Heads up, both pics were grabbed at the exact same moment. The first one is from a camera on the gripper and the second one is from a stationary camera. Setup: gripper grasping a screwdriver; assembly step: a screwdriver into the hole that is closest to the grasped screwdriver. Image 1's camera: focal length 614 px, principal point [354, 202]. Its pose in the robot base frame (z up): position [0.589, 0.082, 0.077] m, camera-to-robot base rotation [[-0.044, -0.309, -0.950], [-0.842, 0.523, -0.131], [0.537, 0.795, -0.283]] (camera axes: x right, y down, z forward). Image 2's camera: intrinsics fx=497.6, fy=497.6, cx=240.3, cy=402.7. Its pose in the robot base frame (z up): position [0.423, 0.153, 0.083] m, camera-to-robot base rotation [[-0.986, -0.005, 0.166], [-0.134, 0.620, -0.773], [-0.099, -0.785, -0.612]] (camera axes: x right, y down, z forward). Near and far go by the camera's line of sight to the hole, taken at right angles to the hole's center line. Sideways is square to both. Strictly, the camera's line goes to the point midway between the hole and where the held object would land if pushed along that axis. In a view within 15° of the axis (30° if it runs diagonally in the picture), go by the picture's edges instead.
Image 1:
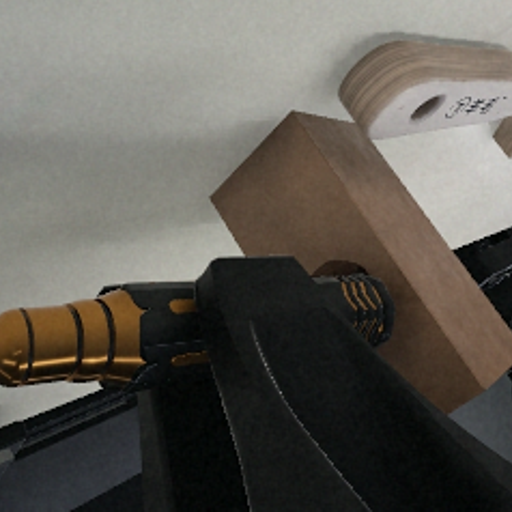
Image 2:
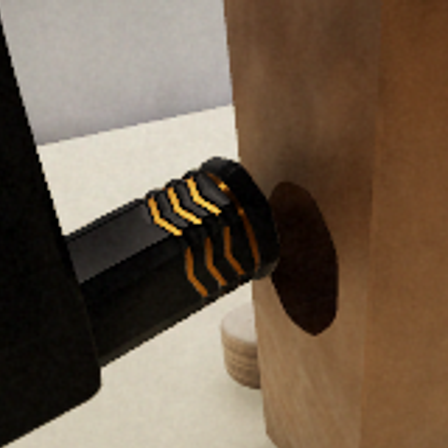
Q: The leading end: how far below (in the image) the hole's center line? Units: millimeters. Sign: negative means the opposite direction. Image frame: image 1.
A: 4.0
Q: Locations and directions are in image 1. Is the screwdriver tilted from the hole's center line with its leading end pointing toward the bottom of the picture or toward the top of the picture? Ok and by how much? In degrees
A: down, 9°
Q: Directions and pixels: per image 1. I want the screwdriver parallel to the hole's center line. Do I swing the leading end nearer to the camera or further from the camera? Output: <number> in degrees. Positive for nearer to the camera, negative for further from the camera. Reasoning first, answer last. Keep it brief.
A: Leading end at [366, 312]
50 mm back along its center line: [194, 329]
If it were straight, that would be at [235, 361]
The difference has a component of 35.8 px further from the camera
At about 4.11 px/mm, that's 35.8 / 4.11 = 8.7 mm
Its rear end leans asin(8.7 / 50) = 10° that way, so its leading end points nearer to the camera
Answer: -10
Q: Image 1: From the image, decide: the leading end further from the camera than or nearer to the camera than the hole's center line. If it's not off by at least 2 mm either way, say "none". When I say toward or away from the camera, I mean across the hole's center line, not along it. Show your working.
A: Image 1: leading end at [366, 312], hole at [341, 304]
Image 2: leading end at [246, 215], hole at [297, 262]
Let g be the gap along the axis, d the offset away from image 1's camera, and s the offset downward in image 1
s ≈ 4.0 mm
In image 1 it looks -5.3 mm out along the axis: 0.53 g + 0.85 d - 0.02 s = -5.3
In image 2 it looks 6.0 mm out along the axis: 0.9 g - 0.33 d - 0.29 s = 6.0
Solving: g = 4.6 mm, d = -9.0 mm
Answer: nearer
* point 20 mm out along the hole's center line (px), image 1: [298, 318]
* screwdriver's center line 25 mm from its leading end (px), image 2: [109, 292]
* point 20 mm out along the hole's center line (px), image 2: [178, 295]
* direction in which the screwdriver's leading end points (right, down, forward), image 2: [0.81, -0.54, 0.23]
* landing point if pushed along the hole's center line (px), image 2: [272, 209]
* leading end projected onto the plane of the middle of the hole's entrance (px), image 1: [375, 309]
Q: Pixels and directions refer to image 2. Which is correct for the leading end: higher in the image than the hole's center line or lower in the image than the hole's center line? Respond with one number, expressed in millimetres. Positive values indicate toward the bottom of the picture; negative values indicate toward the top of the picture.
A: -8.8
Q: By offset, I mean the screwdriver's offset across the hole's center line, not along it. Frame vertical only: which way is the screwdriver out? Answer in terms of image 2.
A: Toward the top
